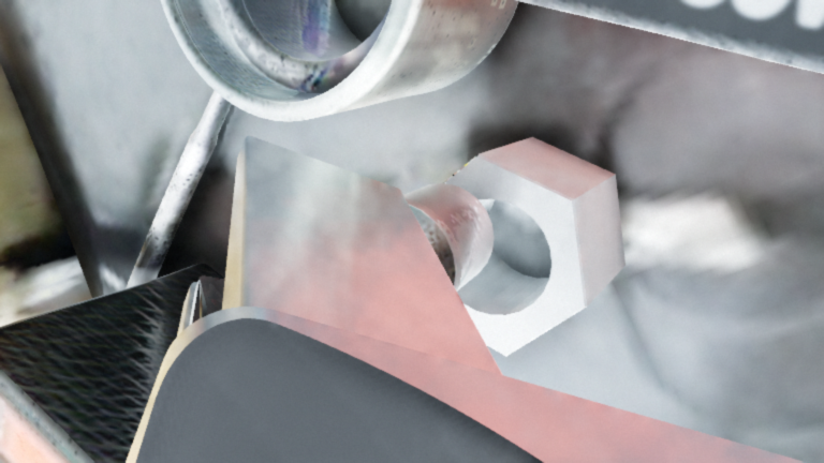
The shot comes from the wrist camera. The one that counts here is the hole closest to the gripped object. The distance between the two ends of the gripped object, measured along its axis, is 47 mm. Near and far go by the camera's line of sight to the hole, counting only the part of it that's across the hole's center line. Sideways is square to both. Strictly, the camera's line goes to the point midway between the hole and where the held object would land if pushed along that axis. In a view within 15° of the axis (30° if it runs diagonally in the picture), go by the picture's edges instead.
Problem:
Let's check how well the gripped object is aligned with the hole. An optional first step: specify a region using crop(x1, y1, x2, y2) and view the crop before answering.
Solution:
crop(280, 120, 570, 410)
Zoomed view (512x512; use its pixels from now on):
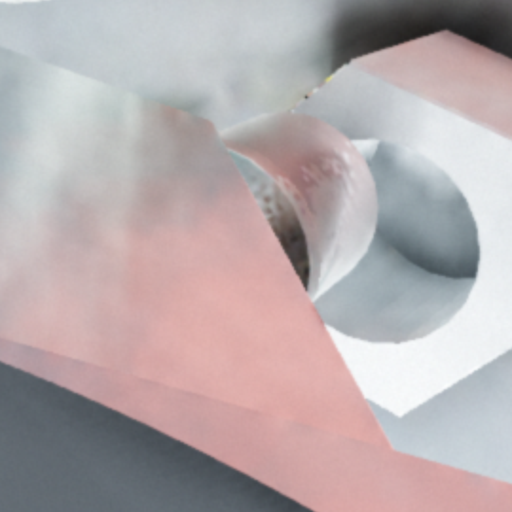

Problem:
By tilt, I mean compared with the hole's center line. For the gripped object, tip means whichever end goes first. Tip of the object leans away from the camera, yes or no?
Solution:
Yes

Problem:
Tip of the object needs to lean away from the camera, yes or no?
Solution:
No

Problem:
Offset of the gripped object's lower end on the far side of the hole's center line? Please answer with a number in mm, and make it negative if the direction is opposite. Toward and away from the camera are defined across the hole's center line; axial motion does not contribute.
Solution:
1

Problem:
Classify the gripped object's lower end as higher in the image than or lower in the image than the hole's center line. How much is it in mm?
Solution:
8 mm higher

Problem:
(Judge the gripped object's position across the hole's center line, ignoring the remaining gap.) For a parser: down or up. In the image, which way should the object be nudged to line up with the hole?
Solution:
down

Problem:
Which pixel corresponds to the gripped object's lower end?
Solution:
(288, 201)

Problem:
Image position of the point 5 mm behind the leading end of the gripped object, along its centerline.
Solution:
(270, 211)

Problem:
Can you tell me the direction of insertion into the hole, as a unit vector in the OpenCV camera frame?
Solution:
[0.46, -0.21, 0.86]

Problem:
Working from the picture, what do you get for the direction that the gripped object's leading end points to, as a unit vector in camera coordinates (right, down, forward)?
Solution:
[0.40, -0.20, 0.90]

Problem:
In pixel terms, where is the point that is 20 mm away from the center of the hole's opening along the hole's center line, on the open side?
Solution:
(297, 291)

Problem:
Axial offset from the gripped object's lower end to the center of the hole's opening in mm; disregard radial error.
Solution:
11 mm

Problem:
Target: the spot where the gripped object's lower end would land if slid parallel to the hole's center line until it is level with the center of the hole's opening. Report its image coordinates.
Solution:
(329, 181)

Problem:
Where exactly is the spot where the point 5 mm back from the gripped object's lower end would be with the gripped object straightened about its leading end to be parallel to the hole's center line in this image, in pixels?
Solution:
(266, 212)
